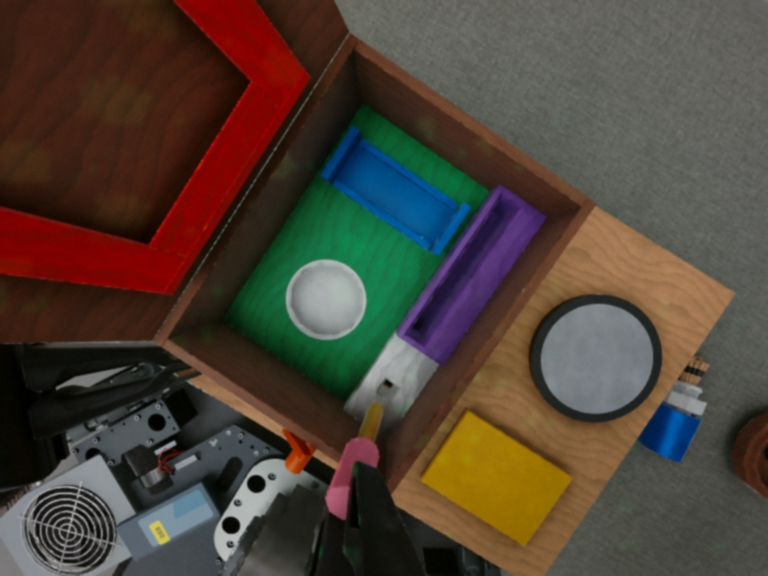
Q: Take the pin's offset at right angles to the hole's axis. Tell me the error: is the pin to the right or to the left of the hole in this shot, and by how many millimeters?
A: To the left, 4.5 millimeters
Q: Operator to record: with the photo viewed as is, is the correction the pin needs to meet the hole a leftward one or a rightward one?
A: Rightward
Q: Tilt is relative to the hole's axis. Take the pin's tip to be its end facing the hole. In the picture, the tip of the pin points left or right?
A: right
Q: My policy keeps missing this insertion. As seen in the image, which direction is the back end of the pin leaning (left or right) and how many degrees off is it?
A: Left, 7.6 degrees
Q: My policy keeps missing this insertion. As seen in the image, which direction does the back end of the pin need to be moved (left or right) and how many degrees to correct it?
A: Right, 7.6 degrees
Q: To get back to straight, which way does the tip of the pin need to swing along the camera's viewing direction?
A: Away from the camera
